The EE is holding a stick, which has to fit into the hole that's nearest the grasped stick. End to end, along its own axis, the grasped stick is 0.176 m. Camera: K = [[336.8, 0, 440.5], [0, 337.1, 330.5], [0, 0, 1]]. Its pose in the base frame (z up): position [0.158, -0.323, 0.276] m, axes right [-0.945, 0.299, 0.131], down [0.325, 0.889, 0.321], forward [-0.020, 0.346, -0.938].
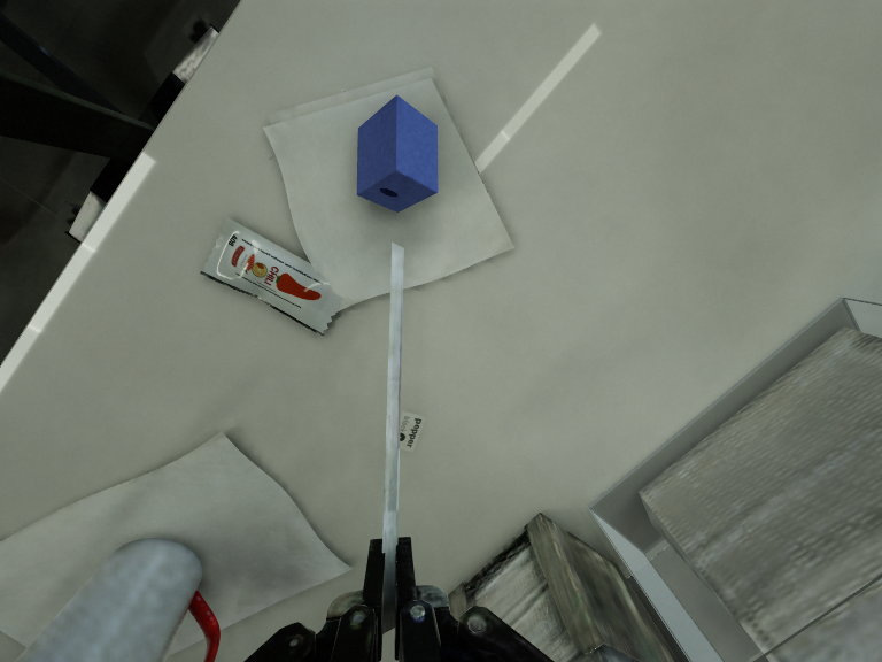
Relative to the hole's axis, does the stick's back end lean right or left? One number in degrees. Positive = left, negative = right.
1.3

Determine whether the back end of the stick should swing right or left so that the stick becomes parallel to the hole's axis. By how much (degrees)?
1.3° right

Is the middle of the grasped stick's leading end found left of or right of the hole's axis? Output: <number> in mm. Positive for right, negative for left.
5

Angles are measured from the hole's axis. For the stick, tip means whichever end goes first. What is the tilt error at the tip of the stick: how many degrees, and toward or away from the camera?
8.8° away from the camera

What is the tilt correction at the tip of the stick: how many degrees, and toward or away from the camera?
8.8° toward the camera

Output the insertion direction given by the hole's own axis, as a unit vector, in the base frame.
[-0.32, -0.85, -0.43]

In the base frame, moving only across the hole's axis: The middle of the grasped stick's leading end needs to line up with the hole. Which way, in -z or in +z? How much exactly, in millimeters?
0 mm

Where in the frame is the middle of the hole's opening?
(389, 192)

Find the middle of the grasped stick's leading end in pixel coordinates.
(398, 245)

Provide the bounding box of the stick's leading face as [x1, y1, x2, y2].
[391, 242, 404, 248]

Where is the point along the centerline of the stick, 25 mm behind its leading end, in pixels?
(396, 287)

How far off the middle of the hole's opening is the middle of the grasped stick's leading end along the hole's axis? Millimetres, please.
30 mm

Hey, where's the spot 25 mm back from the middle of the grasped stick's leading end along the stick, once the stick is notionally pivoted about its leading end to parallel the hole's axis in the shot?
(397, 289)

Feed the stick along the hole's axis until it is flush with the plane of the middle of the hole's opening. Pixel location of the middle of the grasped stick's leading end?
(398, 192)
